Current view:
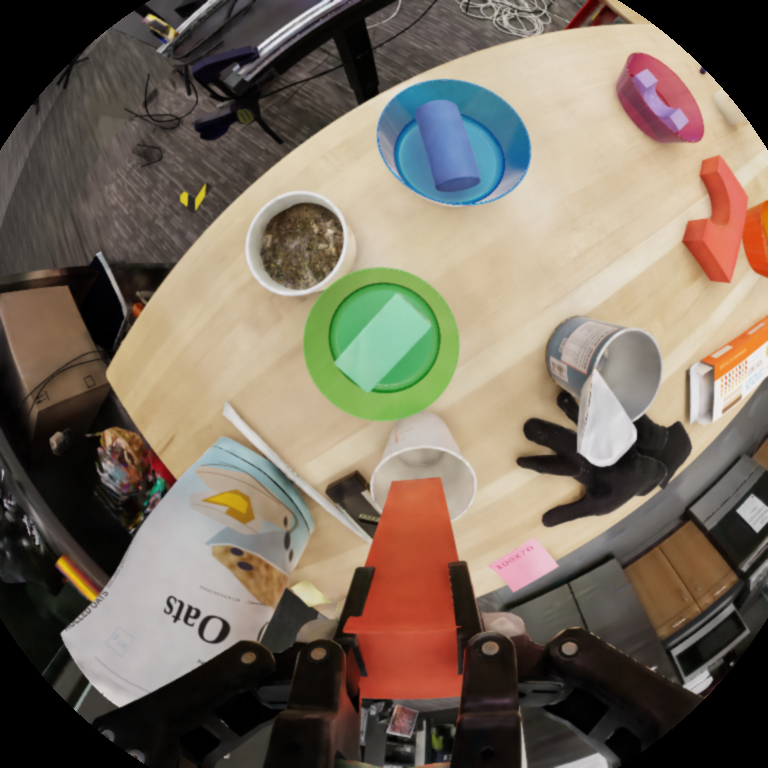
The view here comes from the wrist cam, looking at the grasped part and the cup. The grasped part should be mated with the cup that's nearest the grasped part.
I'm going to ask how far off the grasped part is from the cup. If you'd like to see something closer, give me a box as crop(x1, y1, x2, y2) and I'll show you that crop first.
crop(240, 458, 550, 768)
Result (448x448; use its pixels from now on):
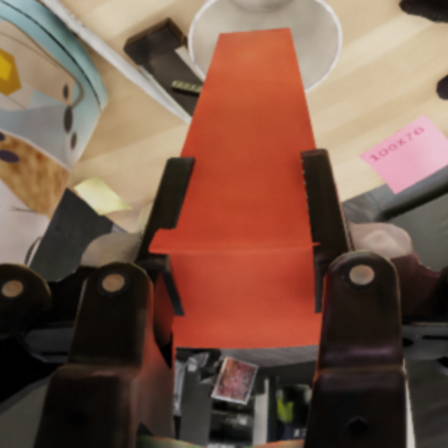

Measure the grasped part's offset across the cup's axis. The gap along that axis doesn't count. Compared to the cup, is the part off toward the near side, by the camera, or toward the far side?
Toward the far side, 5.2 mm.

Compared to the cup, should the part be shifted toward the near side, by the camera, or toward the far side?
Toward the near side, 5.2 mm.

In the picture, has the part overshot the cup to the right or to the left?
It has overshot to the left.

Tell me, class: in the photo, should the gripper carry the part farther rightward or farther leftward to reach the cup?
It should carry it farther rightward.

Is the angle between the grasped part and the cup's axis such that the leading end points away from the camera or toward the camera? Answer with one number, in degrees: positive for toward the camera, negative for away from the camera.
-18

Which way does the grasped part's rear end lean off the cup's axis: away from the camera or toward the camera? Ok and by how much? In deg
toward, 18°

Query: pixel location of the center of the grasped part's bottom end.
[257, 64]

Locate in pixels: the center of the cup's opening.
[265, 49]

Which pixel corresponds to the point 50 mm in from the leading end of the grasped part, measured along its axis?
[256, 108]

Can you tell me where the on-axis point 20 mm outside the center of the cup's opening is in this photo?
[266, 74]

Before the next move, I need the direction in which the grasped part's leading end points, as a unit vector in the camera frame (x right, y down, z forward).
[0.11, 0.01, 0.99]

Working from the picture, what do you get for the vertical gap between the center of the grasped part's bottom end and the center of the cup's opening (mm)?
5.8 mm

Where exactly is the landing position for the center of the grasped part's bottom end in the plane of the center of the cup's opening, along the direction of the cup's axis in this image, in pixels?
[257, 57]

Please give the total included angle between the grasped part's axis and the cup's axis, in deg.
18°

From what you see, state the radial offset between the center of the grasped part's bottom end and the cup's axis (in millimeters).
6.7 mm
